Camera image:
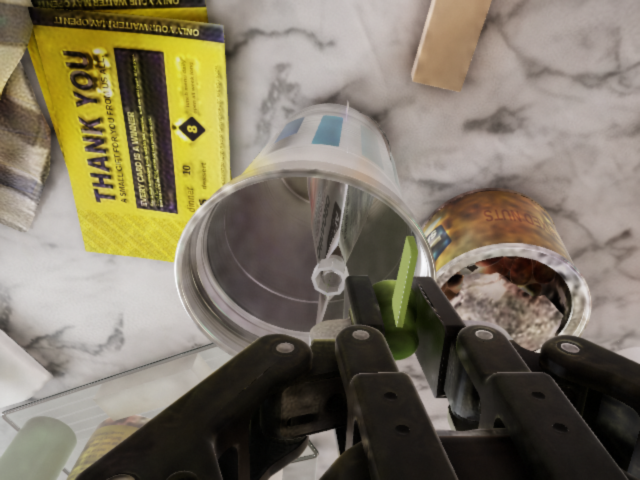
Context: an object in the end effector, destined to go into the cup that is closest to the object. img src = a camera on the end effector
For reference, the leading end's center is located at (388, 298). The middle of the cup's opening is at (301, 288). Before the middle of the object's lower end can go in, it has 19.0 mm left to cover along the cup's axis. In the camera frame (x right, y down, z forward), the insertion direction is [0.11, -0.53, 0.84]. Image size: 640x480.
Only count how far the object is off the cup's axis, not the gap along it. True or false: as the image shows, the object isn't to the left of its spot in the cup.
True
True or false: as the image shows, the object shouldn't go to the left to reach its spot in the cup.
False
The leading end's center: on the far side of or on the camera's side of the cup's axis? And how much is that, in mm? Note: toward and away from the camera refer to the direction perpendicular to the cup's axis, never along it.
15.3 mm to the camera's side
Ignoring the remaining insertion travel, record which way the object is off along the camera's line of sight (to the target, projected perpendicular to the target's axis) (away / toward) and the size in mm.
Toward, 15.3 mm
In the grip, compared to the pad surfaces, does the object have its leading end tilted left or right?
Right
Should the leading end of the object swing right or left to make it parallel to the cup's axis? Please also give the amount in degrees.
6° right
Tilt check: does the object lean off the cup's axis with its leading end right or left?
Left
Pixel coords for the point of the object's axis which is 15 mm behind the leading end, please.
(393, 330)
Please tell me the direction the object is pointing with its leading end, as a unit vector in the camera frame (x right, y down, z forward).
[0.00, -0.54, 0.84]
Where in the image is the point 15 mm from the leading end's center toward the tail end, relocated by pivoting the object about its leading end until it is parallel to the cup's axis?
(388, 329)
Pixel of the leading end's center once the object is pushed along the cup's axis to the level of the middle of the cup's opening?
(387, 264)
